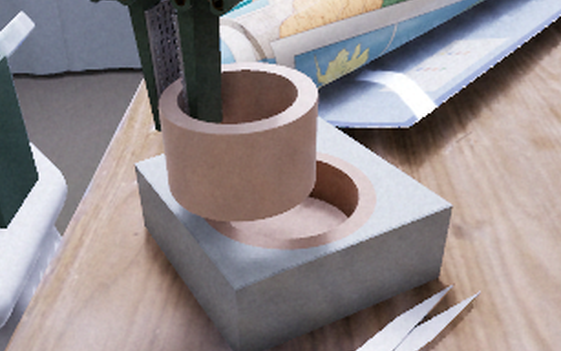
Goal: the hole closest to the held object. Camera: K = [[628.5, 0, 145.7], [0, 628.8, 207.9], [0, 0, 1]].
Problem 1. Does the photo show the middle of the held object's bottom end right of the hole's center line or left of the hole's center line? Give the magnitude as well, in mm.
left, 24 mm
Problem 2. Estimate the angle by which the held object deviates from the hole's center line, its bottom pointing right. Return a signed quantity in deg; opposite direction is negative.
0
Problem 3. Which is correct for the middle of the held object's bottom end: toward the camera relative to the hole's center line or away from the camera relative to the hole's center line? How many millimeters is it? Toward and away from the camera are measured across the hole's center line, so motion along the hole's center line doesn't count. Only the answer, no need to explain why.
toward, 12 mm
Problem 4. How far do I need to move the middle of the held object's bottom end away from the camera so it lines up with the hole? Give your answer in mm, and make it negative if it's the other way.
12
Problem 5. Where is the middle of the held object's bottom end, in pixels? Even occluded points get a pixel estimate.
(240, 178)
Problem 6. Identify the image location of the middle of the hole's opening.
(284, 193)
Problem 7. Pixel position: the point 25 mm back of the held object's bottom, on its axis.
(238, 138)
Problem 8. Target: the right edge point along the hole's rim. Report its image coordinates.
(358, 191)
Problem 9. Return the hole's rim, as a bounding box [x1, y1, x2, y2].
[212, 156, 359, 238]
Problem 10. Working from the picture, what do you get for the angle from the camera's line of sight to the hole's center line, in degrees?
55°
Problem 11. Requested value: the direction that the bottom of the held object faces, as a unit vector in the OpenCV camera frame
[0.13, 0.81, 0.58]
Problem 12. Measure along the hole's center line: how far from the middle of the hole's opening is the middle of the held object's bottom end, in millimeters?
20 mm
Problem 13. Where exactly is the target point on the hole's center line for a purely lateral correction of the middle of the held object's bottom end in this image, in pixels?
(284, 164)
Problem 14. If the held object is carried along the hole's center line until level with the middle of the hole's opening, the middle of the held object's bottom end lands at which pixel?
(242, 207)
